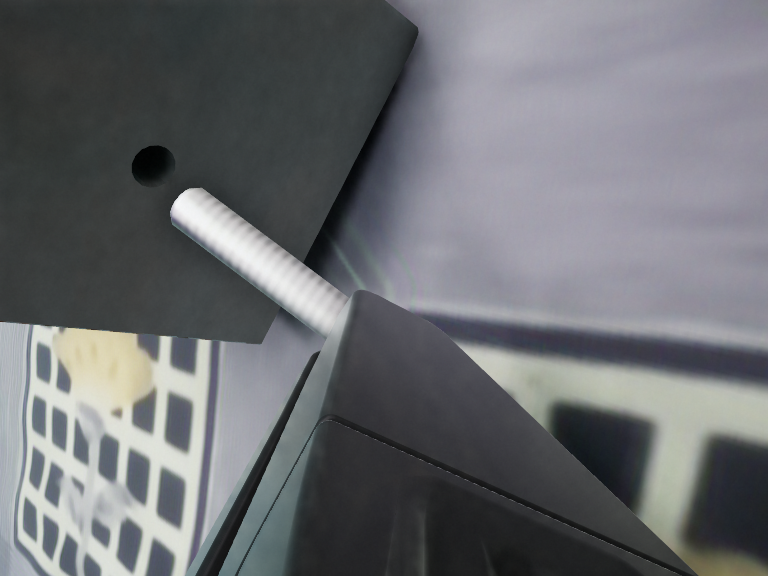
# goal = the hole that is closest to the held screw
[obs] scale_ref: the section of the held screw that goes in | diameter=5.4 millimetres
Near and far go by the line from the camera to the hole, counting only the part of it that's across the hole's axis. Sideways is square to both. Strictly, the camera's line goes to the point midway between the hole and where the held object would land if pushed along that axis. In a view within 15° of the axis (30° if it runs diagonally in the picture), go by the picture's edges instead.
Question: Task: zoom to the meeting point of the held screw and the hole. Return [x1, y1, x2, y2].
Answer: [10, 0, 450, 440]
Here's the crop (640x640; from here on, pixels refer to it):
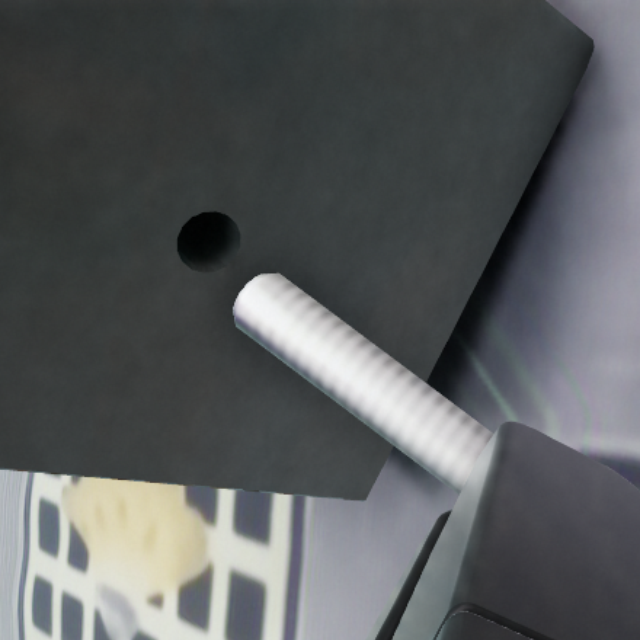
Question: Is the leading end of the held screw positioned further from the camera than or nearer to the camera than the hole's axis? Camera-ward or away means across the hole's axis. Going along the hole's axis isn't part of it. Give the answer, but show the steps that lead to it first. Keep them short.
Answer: Leading end at (251, 295), hole at (209, 242)
Gap along the axis ≈ 15.9 mm
Pushed straight in, it lands at (174, 221)
Its miss has a component of 39.4 px nearer to the camera
Scale that way ≈ 10.17 px/mm
Offset = 39.4 / 10.17 = 3.9 mm
So: nearer
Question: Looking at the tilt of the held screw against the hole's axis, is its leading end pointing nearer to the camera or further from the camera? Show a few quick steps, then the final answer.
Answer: If it were straight, the held screw would be seen about 35° from end-on
It's seen about 68° from end-on
Its back end leans 68 - 35 = 33° further from the camera, so its leading end points nearer to the camera
So: nearer
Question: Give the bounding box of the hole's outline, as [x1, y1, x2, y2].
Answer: [177, 211, 240, 272]
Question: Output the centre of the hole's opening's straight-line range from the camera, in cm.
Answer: 9.1 cm
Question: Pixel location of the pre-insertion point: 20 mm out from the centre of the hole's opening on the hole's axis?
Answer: (311, 337)
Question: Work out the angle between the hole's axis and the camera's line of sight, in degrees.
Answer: 31°
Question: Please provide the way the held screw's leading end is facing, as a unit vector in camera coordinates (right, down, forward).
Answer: [-0.80, -0.60, 0.06]
